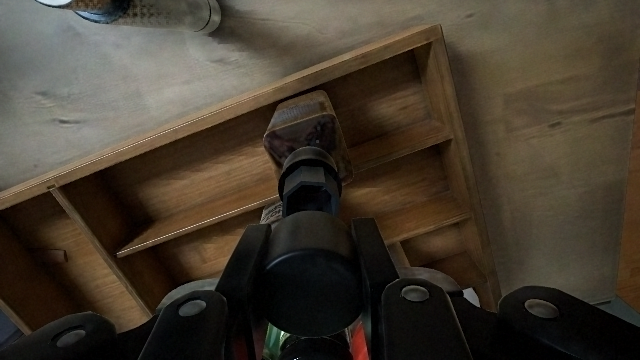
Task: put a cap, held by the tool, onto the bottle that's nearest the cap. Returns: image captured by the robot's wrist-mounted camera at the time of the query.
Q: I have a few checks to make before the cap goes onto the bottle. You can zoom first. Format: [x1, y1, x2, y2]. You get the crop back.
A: [230, 150, 420, 340]
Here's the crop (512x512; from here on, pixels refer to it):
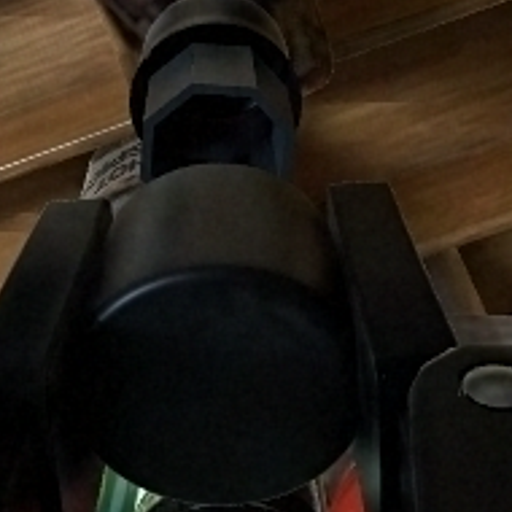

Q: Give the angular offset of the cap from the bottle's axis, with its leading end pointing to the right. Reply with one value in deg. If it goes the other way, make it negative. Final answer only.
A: 1

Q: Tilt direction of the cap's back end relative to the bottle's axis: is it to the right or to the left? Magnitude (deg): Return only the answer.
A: left, 1°

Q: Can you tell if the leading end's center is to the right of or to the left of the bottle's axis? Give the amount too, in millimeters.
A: left, 0.1 mm

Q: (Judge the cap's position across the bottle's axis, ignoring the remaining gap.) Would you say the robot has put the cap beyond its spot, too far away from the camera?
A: Yes

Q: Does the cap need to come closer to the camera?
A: Yes.

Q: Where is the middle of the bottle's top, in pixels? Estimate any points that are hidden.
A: [217, 155]

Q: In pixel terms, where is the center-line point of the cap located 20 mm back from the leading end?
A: [219, 394]

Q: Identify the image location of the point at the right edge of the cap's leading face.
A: [339, 265]

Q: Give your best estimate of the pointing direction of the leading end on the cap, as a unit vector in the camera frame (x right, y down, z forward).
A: [-0.02, -0.37, 0.93]

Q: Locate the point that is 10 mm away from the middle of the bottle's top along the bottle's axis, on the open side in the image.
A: [218, 192]

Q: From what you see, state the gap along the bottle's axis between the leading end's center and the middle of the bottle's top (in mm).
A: 24.4 mm

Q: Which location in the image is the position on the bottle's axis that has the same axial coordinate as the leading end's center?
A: [220, 256]
